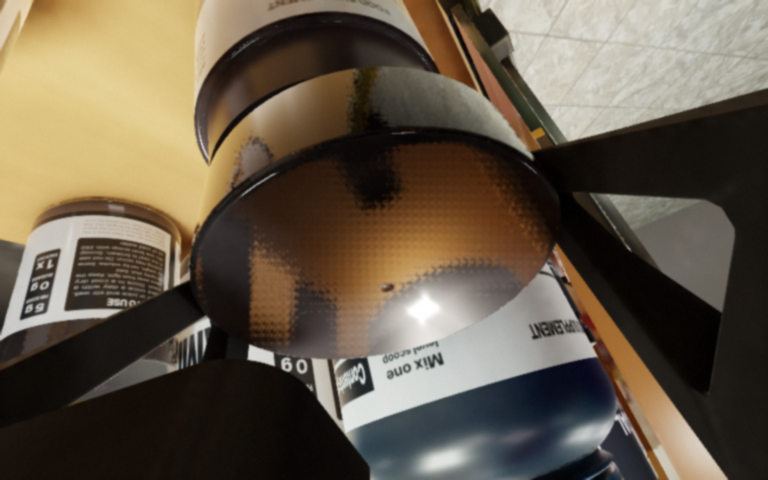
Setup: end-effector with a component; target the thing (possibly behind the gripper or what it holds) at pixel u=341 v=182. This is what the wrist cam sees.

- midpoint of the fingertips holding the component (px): (374,231)

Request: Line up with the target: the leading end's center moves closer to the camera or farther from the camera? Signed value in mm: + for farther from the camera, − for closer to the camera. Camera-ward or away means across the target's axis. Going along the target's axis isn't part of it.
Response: 6.5

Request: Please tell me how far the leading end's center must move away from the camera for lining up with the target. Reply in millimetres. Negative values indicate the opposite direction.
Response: 6.5
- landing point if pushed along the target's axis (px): (356,165)
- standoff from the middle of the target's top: 22.6 mm
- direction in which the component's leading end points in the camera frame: [-0.18, -0.75, 0.63]
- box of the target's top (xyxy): [211, 72, 455, 244]
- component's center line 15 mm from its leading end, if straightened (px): (384,263)
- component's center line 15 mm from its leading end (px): (380,258)
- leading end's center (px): (371,220)

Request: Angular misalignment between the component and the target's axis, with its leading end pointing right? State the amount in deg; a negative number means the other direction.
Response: 3

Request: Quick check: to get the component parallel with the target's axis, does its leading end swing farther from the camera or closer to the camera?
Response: closer
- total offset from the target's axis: 9.1 mm
